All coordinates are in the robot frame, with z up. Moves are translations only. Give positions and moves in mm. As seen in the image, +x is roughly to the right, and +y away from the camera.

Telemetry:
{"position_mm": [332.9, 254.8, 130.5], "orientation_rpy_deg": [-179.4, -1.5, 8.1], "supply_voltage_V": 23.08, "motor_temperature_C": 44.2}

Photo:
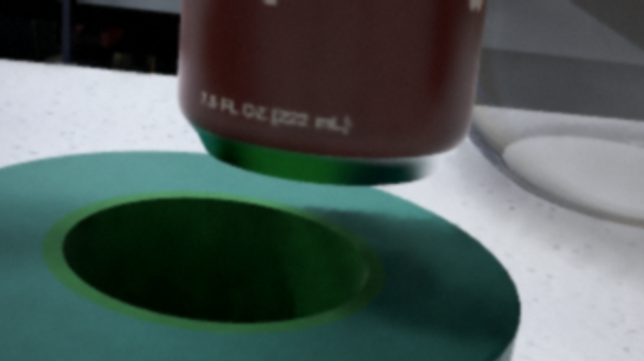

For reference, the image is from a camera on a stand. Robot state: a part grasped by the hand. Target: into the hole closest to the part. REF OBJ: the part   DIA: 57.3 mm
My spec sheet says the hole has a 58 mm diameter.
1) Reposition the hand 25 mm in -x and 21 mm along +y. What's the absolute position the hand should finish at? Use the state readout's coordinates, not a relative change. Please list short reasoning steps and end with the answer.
Now at [332.9, 254.8, 130.5]
Move by [-25.0, 21.0, 0.0]
x: 332.9 - 25.0 = 307.9
y: 254.8 + 21.0 = 275.8
z: 130.5 + 0.0 = 130.5
Answer: [307.9, 275.8, 130.5]
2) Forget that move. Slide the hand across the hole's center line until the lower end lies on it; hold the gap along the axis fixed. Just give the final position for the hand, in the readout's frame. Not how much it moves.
[315.2, 243.6, 130.5]
